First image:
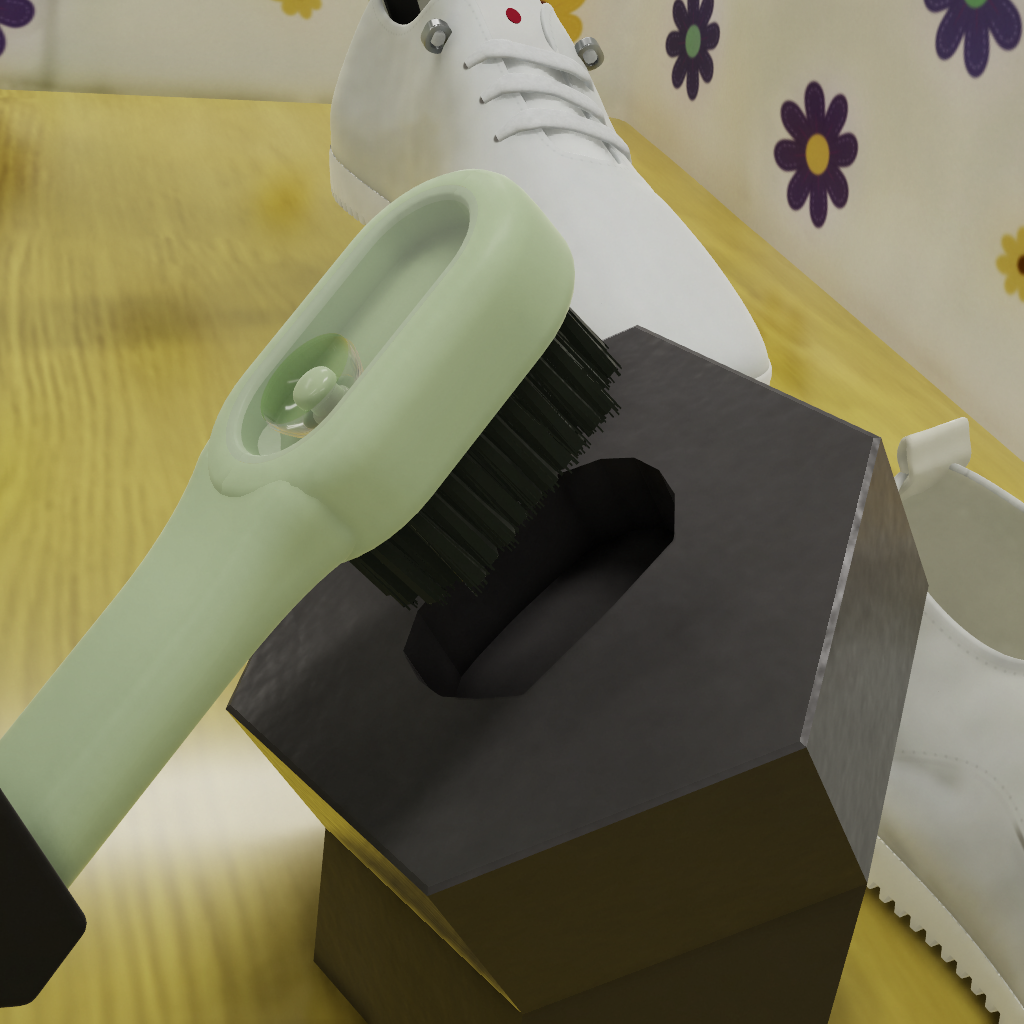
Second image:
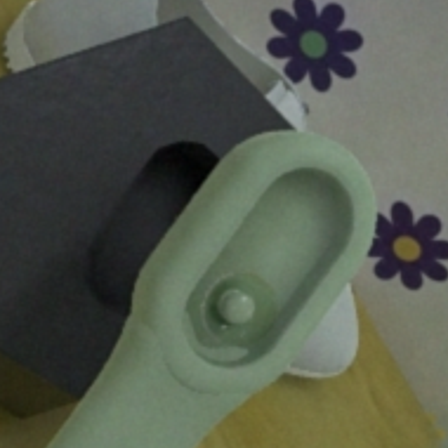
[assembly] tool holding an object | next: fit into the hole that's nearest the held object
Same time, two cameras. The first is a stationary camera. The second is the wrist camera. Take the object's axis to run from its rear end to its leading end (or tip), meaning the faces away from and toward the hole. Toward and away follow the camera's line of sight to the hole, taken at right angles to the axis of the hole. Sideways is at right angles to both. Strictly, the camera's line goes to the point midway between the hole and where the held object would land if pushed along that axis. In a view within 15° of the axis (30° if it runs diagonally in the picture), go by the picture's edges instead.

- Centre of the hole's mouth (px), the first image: (543,574)
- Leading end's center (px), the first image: (506,477)
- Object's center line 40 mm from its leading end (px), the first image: (353,324)
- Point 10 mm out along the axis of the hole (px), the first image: (523,539)
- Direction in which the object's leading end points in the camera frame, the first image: [0.58, 0.56, 0.59]
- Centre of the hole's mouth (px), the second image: (163,229)
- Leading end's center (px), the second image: (220,243)
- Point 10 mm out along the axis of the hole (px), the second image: (177,232)
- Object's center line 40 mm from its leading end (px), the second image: (269,269)
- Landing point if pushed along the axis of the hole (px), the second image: (175,234)
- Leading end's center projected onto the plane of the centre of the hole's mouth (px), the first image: (563,580)
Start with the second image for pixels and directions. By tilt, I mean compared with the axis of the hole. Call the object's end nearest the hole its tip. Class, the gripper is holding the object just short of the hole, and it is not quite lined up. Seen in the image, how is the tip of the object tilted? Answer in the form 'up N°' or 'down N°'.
up 5.2°
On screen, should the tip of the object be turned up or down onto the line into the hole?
down
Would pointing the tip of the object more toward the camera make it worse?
No
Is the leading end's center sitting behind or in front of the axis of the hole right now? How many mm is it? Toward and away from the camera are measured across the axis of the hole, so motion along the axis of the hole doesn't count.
Behind, 4 mm
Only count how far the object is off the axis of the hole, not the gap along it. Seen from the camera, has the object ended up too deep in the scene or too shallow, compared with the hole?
Too deep
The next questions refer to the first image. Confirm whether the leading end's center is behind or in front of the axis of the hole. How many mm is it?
In front, 4 mm
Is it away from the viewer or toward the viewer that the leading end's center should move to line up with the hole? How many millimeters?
Away, 4 mm
